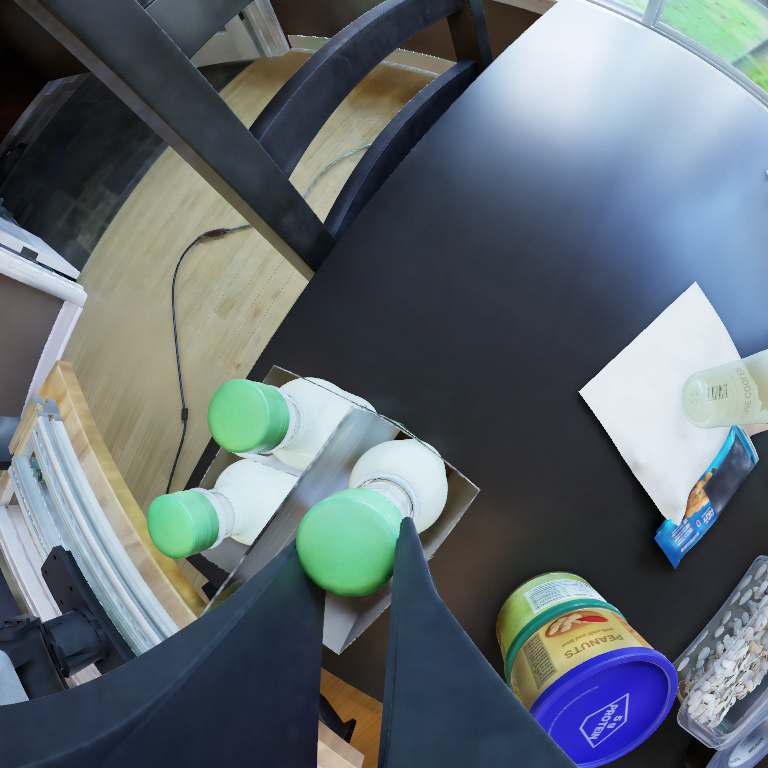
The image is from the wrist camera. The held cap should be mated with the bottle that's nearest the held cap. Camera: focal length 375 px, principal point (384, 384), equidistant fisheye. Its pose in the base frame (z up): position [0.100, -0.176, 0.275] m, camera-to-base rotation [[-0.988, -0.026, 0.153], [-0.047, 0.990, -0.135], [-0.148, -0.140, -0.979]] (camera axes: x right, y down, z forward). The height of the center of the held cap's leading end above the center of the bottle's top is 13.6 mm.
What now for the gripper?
It's lined up and straight, so guide it straight on.
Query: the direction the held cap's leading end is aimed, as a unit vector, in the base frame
[0.01, 0.03, -1.00]
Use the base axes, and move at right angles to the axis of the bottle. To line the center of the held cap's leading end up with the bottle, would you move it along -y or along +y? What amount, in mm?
1.1 mm -y
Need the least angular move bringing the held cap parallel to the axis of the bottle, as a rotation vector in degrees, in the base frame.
[-2, 1, 0]
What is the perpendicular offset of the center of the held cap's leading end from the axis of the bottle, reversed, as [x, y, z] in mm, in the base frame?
[-1.0, -1.1, 0.0]
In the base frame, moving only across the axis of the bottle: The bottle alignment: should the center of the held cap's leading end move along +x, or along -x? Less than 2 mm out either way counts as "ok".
ok
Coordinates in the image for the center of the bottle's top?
(372, 519)
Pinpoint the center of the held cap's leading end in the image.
(359, 533)
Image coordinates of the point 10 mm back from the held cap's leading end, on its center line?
(351, 542)
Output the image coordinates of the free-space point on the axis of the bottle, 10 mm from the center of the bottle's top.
(366, 527)
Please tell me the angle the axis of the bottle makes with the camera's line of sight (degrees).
16
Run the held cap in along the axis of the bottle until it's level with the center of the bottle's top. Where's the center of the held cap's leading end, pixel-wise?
(369, 523)
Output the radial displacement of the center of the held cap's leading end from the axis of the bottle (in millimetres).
1.5
